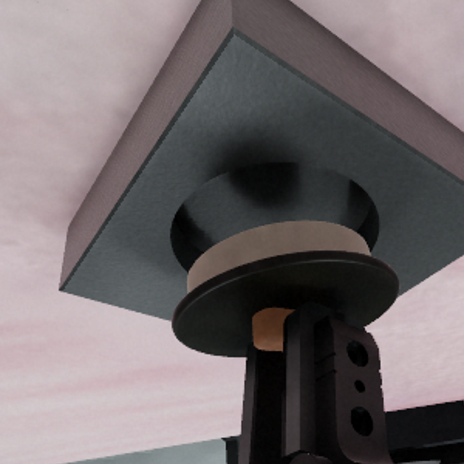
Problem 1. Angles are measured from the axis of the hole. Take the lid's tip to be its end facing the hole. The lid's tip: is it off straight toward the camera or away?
Toward, by 9°.
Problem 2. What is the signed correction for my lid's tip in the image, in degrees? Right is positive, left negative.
6°
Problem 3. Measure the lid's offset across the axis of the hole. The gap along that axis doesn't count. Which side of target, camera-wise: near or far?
Near.
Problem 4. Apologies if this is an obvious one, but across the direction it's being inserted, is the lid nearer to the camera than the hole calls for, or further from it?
nearer
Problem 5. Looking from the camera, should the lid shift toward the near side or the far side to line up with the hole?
Far side
